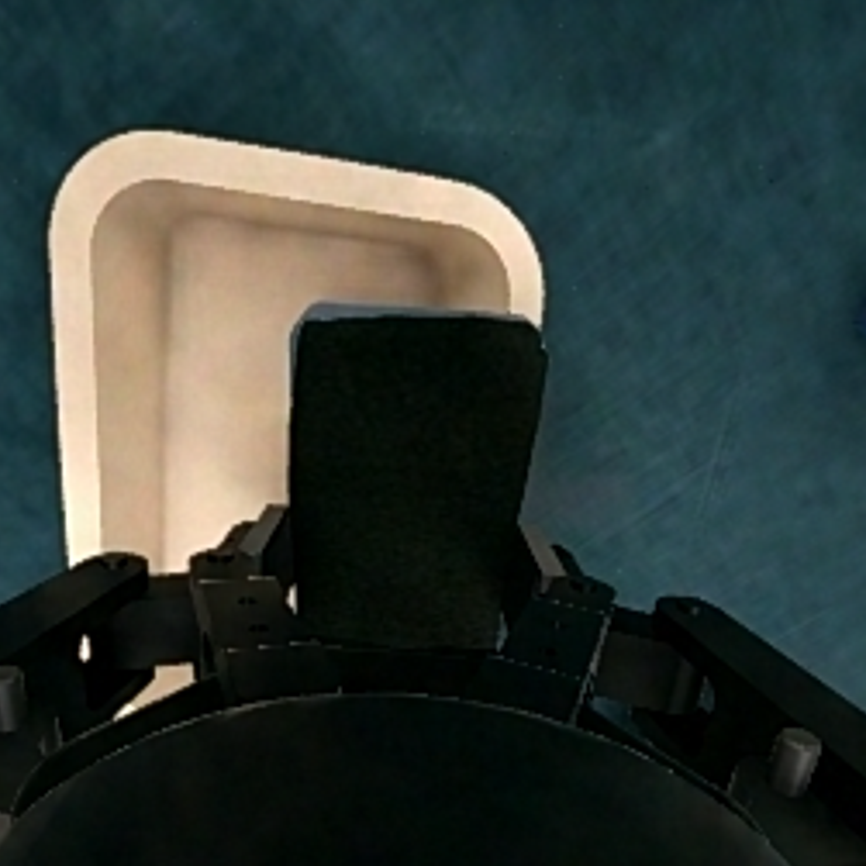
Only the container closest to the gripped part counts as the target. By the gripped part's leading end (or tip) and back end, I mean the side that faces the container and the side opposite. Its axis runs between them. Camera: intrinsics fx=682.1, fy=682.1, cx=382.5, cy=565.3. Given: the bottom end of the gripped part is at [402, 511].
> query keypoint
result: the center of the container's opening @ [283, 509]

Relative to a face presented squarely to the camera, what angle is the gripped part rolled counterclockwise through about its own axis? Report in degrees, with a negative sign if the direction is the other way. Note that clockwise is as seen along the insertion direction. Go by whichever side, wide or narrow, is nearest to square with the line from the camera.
-2

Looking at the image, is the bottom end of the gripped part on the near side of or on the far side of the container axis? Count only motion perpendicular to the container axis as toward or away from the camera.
Near side

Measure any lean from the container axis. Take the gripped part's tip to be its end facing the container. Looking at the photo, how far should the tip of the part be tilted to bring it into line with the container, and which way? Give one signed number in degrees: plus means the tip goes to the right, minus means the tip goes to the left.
-8°

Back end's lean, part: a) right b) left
b

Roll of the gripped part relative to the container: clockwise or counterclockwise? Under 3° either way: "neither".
Counterclockwise

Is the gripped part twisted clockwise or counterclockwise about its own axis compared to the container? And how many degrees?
6° counterclockwise

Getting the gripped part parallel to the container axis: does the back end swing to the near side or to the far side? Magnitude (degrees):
5° to the near side

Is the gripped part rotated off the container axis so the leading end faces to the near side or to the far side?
Near side
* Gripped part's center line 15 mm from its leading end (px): [401, 542]
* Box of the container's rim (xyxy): [86, 156, 524, 729]
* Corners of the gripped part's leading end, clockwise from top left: [302, 296], [540, 314], [474, 665], [305, 652]
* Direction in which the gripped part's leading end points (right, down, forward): [0.05, -0.57, 0.82]
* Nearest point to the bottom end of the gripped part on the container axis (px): [282, 527]
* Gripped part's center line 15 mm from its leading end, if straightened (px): [409, 537]
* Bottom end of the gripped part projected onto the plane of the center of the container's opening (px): [398, 495]
